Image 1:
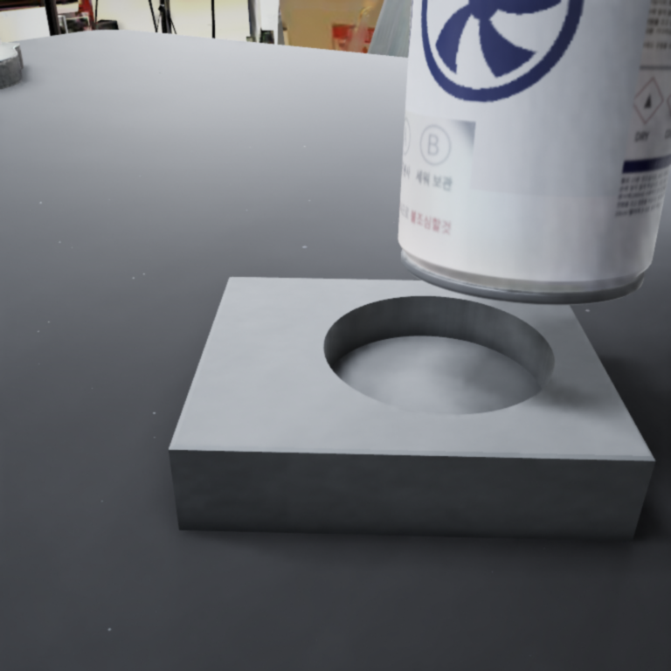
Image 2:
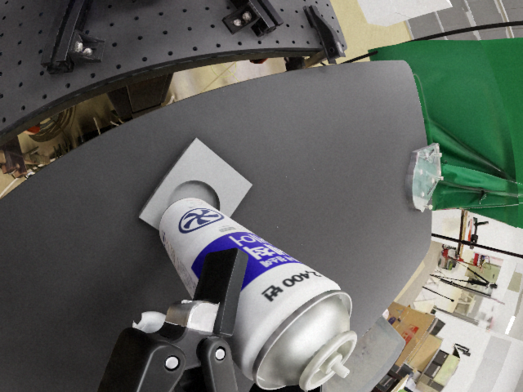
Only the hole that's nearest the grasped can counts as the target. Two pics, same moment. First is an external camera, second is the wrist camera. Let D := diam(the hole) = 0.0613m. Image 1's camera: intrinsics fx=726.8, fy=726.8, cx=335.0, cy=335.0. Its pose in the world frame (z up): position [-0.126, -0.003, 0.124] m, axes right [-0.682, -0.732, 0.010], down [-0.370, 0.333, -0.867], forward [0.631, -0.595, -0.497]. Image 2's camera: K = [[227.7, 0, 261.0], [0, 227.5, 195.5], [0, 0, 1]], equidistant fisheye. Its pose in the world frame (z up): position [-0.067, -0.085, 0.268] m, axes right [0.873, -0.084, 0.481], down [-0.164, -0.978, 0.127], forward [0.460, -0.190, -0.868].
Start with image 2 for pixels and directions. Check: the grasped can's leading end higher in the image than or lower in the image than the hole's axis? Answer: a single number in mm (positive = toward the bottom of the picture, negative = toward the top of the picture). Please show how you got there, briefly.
Leading end at (187, 226), hole at (194, 208)
Gap along the axis ≈ 24.8 mm
Pushed straight in, it lands at (183, 220)
Its miss has a component of 11.3 px toward the bottom of the picture
Scale that way ≈ 0.89 px/mm
Offset = 11.3 / 0.89 = 12.7 mm
So: 12.7

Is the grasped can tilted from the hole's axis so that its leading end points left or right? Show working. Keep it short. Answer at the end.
Leading end at (187, 226)
50 mm back along its center line: (205, 246)
If it were straight, that would be at (199, 242)
The difference has a component of 6.1 px right
At about 1.21 px/mm, that's 6.1 / 1.21 = 5.0 mm
Its back end leans asin(5.0 / 50) = 6° that way, so its leading end points left
So: left

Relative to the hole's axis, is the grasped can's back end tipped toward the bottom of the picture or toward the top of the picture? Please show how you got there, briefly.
Leading end at (187, 226)
50 mm back along its center line: (205, 246)
If it were straight, that would be at (199, 242)
The difference has a component of 5.4 px toward the bottom of the picture
At about 1.17 px/mm, that's 5.4 / 1.17 = 4.6 mm
Its back end leans asin(4.6 / 50) = 5° that way, so its leading end points toward the top of the picture
So: down

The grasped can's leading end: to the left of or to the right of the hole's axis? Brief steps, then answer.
Leading end at (187, 226), hole at (194, 208)
Gap along the axis ≈ 24.8 mm
Pushed straight in, it lands at (183, 220)
Its miss has a component of 11.2 px left
Scale that way ≈ 0.89 px/mm
Offset = 11.2 / 0.89 = 12.6 mm
So: left
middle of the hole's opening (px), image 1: (437, 347)
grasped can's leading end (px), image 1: (517, 266)
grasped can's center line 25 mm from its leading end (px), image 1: (530, 165)
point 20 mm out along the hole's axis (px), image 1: (443, 279)
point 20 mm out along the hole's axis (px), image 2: (198, 211)
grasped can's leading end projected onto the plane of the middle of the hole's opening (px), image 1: (505, 352)

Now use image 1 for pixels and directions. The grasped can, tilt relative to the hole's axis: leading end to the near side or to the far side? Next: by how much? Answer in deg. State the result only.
8° to the near side

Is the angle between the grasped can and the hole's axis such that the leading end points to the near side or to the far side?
near side
